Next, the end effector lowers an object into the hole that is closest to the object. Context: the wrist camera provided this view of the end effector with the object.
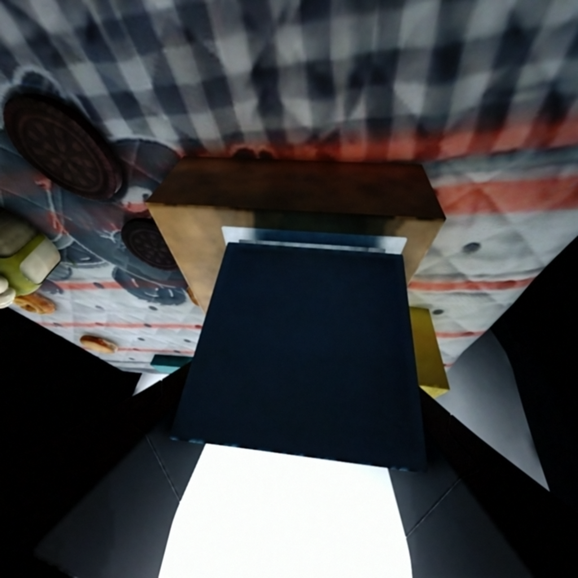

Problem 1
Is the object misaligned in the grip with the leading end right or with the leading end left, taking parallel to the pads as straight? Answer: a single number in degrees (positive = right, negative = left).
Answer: 0
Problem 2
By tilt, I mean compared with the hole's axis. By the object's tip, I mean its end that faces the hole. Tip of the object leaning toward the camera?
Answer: Yes
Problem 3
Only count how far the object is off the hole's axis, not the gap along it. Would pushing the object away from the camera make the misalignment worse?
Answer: No
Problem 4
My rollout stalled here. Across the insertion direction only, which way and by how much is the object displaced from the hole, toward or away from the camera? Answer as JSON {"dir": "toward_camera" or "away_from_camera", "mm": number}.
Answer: {"dir": "toward_camera", "mm": 11.9}
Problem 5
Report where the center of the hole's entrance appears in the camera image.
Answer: (306, 290)
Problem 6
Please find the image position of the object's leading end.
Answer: (308, 289)
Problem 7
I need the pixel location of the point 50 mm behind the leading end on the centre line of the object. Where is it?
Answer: (297, 413)
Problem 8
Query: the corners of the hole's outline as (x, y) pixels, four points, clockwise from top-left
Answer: (236, 239), (387, 248), (356, 326), (254, 316)
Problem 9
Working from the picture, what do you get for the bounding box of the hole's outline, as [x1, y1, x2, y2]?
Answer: [236, 239, 387, 326]
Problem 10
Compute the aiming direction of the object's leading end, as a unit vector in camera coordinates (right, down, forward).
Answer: [0.12, -0.87, 0.47]
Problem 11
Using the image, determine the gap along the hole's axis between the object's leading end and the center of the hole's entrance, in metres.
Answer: 0.0088 m
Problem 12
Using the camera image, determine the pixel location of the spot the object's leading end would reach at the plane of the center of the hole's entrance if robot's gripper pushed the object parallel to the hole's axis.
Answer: (309, 274)
